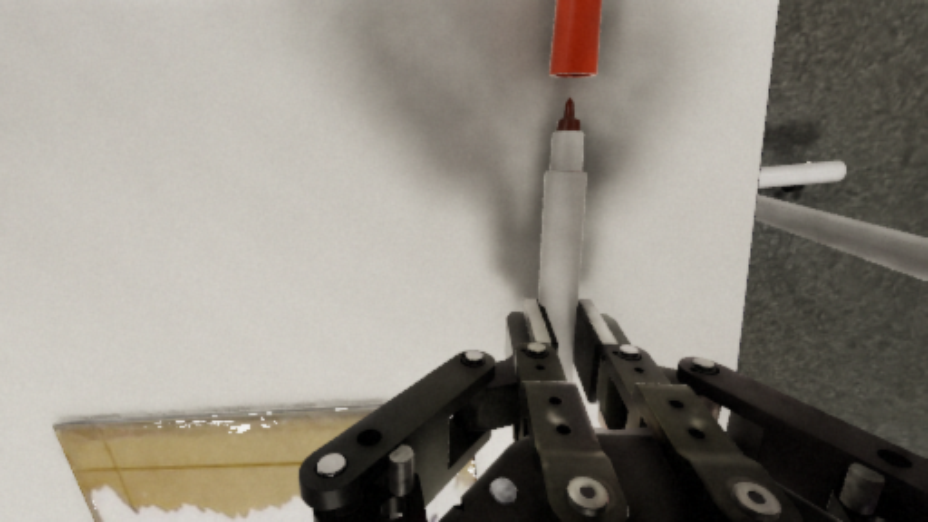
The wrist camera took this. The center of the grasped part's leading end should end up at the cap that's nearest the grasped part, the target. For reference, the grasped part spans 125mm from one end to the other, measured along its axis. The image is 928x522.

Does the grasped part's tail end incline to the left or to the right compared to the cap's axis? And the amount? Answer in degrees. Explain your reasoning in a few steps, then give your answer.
Leading end at (570, 97)
50 mm back along its center line: (561, 237)
If it were straight, that would be at (559, 234)
The difference has a component of 3.1 px to the right
At about 2.68 px/mm, that's 3.1 / 2.68 = 1.2 mm
Its tail end leans asin(1.2 / 50) = 1° that way, so its leading end points to the left
Final answer: 1° right

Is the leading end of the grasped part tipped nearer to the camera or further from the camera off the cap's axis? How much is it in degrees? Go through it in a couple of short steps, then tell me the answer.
If it were straight, the grasped part would be seen about 87° from end-on
It's seen about 79° from end-on
Its tail end leans 87 - 79 = 8° nearer to the camera, so its leading end points further from the camera
Final answer: 8° further
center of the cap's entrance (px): (572, 75)
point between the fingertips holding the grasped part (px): (554, 321)
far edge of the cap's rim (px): (572, 77)
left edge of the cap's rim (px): (555, 75)
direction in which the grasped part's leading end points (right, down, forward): [0.02, -0.99, -0.17]
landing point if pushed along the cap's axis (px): (571, 75)
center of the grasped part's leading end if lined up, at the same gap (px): (571, 97)
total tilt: 8°
